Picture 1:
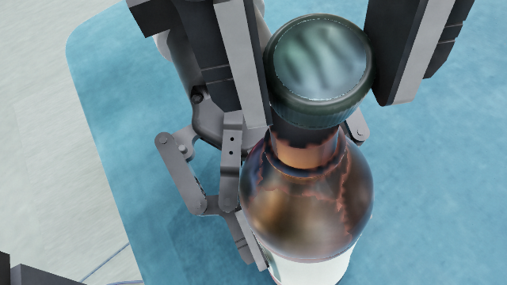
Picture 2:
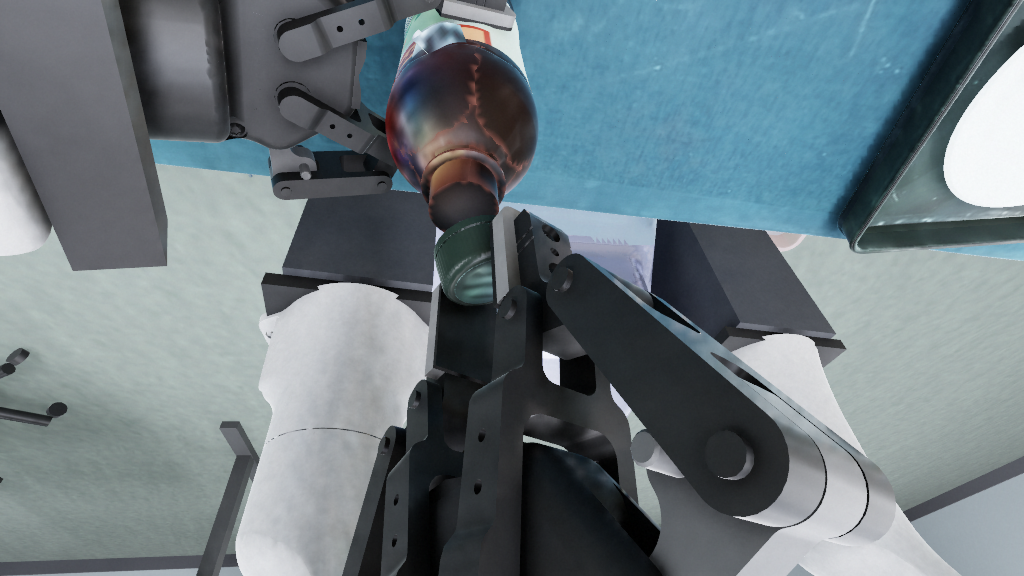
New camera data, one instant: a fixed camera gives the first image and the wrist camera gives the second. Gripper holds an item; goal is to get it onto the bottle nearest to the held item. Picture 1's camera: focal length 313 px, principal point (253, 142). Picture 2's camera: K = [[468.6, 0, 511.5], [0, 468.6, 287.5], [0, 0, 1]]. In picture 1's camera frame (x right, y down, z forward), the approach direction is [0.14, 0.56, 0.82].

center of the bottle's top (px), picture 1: (303, 118)
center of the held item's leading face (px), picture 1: (313, 85)
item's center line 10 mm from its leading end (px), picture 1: (316, 69)
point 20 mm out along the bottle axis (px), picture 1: (302, 78)
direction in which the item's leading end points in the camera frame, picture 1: [0.09, 0.27, 0.96]
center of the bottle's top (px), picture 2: (464, 210)
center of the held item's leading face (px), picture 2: (475, 244)
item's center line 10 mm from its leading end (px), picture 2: (484, 268)
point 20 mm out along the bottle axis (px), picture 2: (464, 248)
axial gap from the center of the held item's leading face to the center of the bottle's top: 19.1 mm
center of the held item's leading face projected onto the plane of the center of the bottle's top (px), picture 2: (474, 209)
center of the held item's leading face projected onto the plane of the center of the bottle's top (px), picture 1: (312, 123)
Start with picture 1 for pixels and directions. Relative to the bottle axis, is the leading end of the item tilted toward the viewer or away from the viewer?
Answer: away
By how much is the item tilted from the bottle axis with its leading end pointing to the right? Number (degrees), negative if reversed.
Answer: -4
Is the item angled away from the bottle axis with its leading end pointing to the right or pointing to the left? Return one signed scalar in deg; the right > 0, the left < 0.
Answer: -4
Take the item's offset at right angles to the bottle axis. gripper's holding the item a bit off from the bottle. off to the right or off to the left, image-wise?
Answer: to the right
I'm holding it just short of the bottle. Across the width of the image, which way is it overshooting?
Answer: To the right.
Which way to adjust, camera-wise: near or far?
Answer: Far.
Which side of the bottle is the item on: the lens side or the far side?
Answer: the lens side
